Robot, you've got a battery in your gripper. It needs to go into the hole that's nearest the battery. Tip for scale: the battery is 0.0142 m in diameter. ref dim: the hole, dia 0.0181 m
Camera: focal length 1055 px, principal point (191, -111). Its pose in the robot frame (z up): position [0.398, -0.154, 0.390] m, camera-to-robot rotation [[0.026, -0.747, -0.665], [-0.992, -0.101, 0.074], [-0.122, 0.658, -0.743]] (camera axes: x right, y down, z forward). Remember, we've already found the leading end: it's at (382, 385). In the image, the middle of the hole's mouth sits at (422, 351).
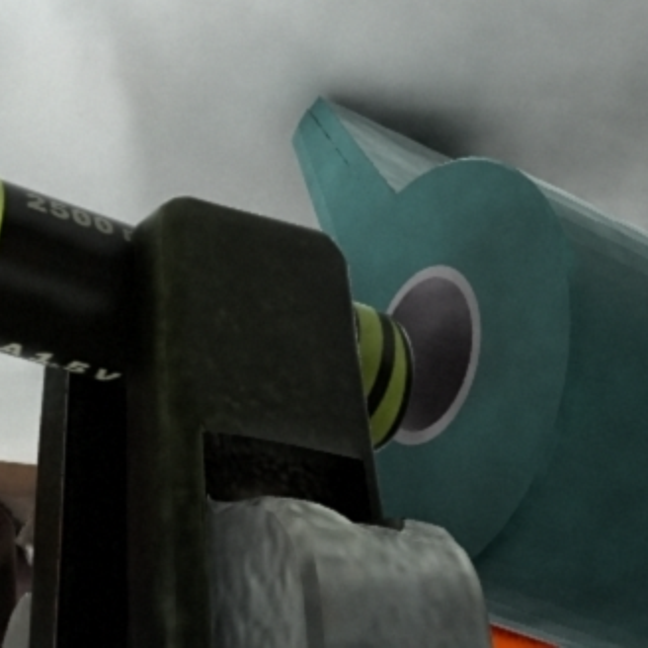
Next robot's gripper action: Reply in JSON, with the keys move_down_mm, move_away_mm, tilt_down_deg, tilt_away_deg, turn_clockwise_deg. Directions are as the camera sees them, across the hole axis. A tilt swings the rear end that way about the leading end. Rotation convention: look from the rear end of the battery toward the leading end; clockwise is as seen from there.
{"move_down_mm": -5.0, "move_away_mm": 12.4, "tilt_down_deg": -3, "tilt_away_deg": 4, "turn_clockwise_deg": 0}
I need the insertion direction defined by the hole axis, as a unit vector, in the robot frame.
[-0.48, -0.88, 0.00]
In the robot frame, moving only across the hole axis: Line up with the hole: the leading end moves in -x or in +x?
-x
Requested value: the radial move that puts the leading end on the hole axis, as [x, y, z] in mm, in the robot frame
[-7.1, 3.9, -10.6]
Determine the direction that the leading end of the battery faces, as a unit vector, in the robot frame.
[-0.51, -0.85, -0.09]
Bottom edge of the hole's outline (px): (400, 429)
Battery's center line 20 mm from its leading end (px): (225, 335)
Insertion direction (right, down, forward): [0.86, 0.45, 0.25]
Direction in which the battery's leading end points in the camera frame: [0.85, 0.41, 0.34]
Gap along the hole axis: 12.3 mm
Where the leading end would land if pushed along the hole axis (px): (473, 422)
